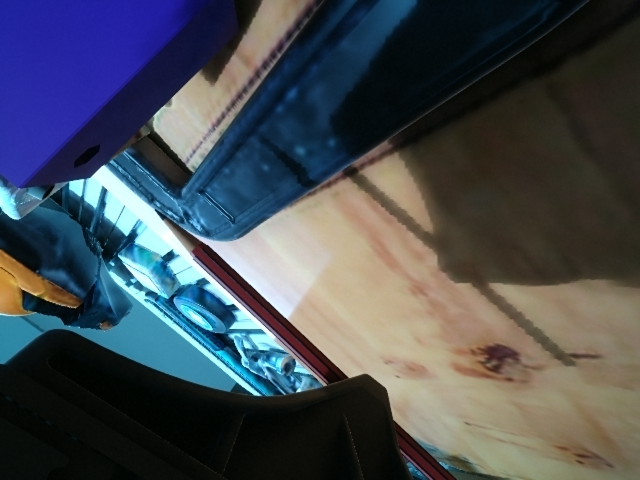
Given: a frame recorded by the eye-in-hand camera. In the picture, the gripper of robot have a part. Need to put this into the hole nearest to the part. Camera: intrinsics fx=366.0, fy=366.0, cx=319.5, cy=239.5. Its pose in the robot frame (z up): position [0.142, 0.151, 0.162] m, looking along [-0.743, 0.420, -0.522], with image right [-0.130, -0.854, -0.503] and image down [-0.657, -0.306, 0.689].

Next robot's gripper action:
Swing the part's back end 11.6° away from the camera, pivoting on its leading end. Move the part 0.0020 m down in the image and 0.0032 m towards the camera. Then push it straight in.

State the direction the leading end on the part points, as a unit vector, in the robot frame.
[0.61, 0.79, -0.08]

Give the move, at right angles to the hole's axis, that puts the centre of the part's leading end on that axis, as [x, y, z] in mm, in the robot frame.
[1.6, -1.8, 2.9]

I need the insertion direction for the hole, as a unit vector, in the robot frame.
[0.75, 0.67, 0.00]

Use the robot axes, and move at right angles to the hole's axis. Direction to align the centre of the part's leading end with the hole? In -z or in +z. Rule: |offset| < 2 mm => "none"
+z

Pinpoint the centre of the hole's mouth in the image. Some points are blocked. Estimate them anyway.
[87, 156]

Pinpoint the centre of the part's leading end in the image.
[155, 209]

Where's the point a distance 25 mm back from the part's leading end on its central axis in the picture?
[206, 257]

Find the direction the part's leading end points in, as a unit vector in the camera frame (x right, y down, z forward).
[-0.71, -0.70, -0.08]

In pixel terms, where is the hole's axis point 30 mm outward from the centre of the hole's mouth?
[158, 220]

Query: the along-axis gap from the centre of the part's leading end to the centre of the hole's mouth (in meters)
0.0262

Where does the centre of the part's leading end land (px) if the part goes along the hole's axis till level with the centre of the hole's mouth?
[94, 154]

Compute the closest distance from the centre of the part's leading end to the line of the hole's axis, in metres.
0.0037
